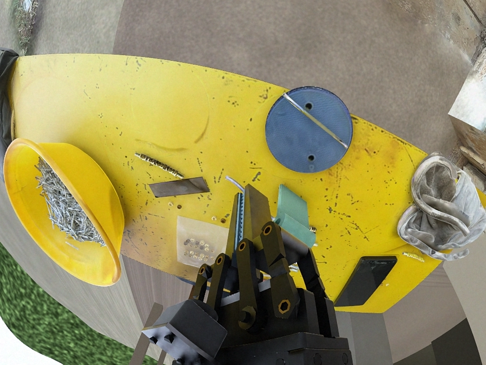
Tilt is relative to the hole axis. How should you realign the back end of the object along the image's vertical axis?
Tilt it down

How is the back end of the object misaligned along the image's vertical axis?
Tilted up

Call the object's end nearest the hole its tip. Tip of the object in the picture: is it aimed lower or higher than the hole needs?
lower

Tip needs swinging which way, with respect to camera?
Away from the camera.

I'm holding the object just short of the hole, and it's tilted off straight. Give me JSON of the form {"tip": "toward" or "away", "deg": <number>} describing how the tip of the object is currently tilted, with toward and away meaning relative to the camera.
{"tip": "toward", "deg": 6}
